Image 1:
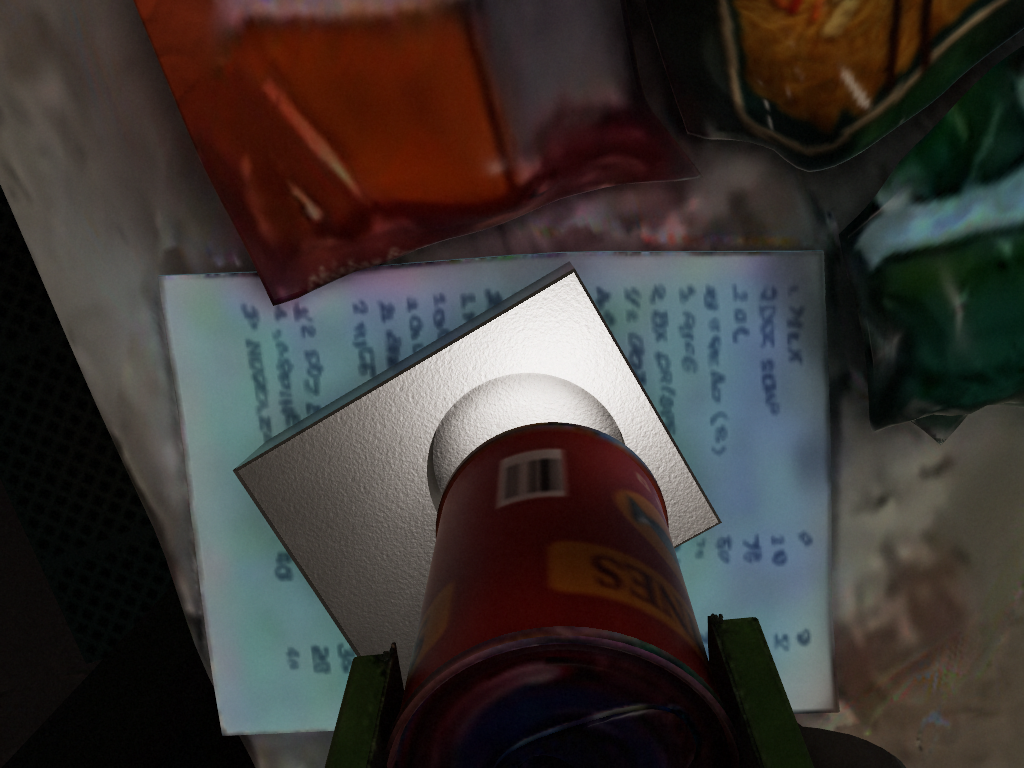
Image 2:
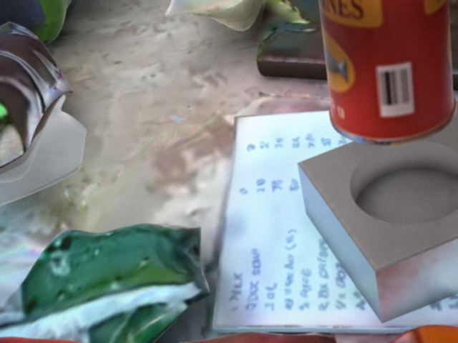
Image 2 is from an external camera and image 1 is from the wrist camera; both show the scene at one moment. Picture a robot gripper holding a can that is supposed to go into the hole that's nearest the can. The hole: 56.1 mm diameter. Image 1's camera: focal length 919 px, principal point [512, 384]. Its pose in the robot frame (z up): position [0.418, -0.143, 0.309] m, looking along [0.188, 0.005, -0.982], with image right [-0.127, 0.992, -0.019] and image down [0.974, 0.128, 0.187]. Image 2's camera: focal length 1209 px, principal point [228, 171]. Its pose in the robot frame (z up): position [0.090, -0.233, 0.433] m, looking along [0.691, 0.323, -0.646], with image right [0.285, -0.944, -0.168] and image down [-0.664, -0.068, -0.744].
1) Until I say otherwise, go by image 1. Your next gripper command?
Swing the can's back end 8° towards the camera, pivoting on its leading end. Shift the can 5.7 mm left and 3.0 mm towards the camera. Then slide it straight in.
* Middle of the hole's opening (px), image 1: [527, 471]
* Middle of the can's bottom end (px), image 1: [551, 528]
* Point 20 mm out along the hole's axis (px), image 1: [527, 493]
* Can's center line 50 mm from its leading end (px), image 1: [557, 654]
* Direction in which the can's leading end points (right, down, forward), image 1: [0.02, -0.32, 0.95]
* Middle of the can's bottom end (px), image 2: [392, 112]
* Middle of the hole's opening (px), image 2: [411, 181]
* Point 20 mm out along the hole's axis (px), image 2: [408, 147]
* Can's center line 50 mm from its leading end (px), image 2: [383, 9]
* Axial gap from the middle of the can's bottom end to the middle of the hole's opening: 37.9 mm
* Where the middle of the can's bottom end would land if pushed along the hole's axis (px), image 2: [399, 177]
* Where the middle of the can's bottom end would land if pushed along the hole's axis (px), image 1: [548, 481]
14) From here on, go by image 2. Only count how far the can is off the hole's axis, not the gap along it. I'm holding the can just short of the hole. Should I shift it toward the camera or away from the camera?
I should shift it toward the camera.
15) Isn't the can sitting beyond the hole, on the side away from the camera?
Yes
